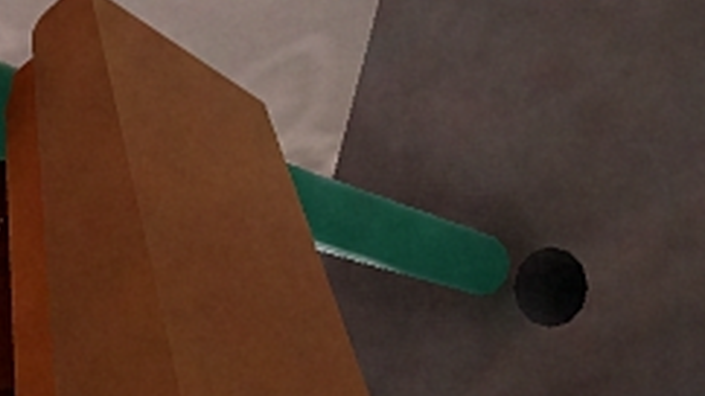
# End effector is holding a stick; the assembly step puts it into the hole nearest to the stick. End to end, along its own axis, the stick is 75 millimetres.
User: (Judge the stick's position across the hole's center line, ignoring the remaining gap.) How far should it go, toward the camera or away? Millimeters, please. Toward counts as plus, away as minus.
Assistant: +5.9 mm
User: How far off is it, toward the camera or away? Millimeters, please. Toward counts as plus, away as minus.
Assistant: -5.9 mm
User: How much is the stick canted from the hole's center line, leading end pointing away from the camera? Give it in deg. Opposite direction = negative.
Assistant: +4
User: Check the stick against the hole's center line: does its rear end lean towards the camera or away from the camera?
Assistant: towards
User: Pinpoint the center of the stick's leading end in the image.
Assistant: (483, 265)
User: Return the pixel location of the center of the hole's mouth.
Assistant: (550, 286)
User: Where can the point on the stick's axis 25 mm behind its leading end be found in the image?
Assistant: (314, 211)
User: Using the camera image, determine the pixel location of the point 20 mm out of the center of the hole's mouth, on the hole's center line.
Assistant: (407, 248)
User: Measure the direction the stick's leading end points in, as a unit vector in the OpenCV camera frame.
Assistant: [0.65, 0.27, 0.71]
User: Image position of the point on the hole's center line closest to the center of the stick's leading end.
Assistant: (546, 285)
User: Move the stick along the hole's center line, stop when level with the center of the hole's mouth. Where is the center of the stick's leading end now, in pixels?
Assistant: (486, 266)
